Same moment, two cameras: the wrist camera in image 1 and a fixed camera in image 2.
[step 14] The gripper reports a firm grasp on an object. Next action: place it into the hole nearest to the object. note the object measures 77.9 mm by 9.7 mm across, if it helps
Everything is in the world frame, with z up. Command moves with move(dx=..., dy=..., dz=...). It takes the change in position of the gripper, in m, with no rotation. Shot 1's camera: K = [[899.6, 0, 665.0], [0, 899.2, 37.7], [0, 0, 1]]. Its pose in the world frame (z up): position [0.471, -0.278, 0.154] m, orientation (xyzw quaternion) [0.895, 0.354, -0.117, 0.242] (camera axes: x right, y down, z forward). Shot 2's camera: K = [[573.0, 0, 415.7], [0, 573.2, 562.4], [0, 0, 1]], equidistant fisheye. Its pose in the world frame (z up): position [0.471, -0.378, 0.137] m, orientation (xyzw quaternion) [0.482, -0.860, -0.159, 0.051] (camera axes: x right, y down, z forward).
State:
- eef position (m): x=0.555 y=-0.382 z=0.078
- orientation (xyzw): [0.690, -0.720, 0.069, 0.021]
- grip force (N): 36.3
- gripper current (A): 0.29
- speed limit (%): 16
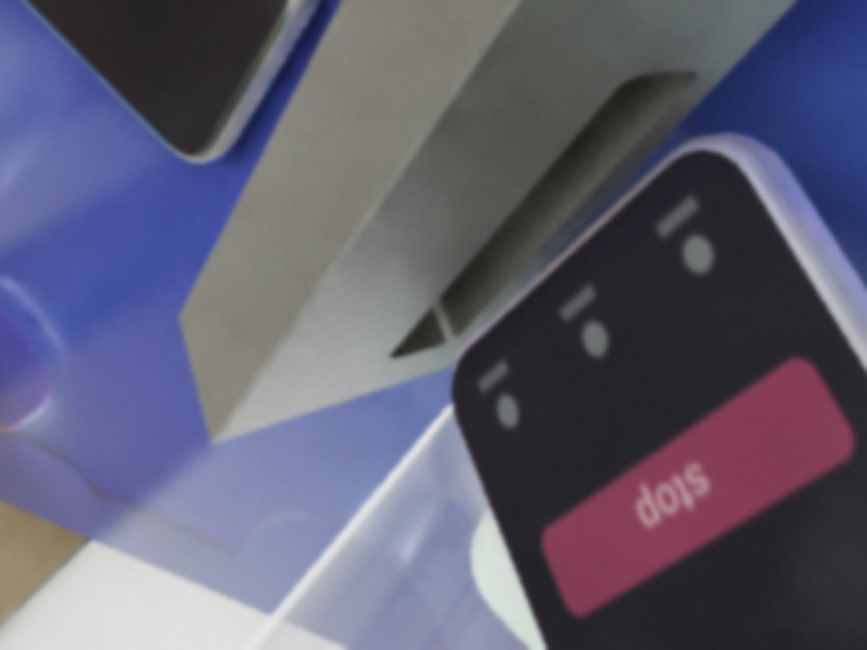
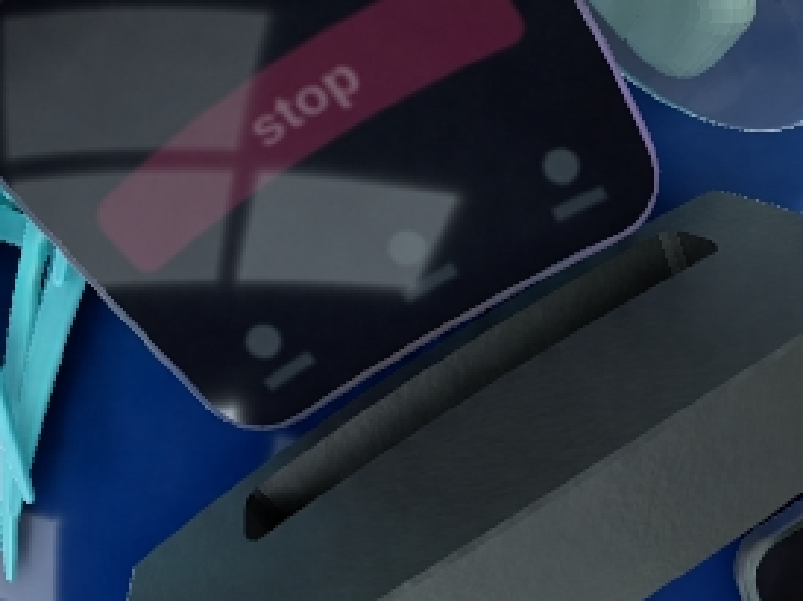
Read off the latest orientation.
[0.690, -0.720, 0.069, 0.021]

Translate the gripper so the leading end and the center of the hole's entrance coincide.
move(dx=-0.008, dy=0.001, dz=0.007)
